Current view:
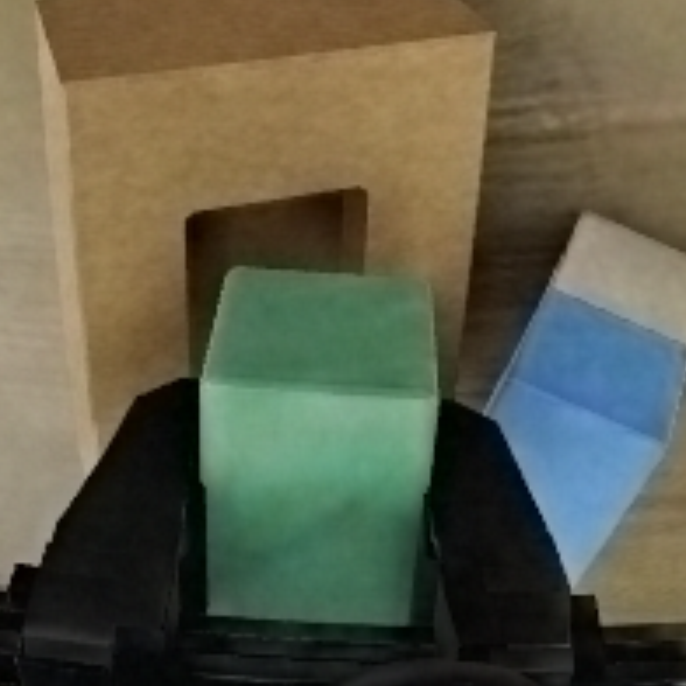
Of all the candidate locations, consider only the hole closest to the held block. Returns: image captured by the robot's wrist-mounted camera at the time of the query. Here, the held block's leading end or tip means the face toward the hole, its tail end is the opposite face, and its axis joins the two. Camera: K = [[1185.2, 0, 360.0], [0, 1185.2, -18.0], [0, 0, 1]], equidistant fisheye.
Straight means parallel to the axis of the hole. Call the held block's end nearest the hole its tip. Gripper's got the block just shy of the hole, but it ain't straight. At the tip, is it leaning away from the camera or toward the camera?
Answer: Away
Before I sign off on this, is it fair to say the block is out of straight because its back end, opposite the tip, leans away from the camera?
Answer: No
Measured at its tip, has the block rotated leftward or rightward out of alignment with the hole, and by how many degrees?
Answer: Rightward, 19°
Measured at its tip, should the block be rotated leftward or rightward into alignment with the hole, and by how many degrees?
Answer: Leftward, 19°
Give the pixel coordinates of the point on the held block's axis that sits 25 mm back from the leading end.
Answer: [311, 540]
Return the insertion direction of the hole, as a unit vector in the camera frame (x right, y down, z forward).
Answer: [-0.36, -0.36, 0.86]
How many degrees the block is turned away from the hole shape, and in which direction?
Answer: 2° clockwise
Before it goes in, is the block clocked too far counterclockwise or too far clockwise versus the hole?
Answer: clockwise
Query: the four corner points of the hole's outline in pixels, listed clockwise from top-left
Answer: [183, 213], [370, 184], [354, 452], [195, 486]
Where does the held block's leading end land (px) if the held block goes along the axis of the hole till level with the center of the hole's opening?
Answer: [277, 346]
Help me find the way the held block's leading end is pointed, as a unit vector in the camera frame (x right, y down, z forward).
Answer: [0.02, -0.28, 0.96]
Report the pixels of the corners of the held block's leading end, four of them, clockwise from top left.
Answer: [225, 261], [433, 274], [401, 569], [224, 557]
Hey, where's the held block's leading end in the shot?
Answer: [320, 431]
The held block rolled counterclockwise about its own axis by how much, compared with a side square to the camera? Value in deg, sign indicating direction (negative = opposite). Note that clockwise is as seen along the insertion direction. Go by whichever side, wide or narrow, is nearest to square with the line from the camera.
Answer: 1
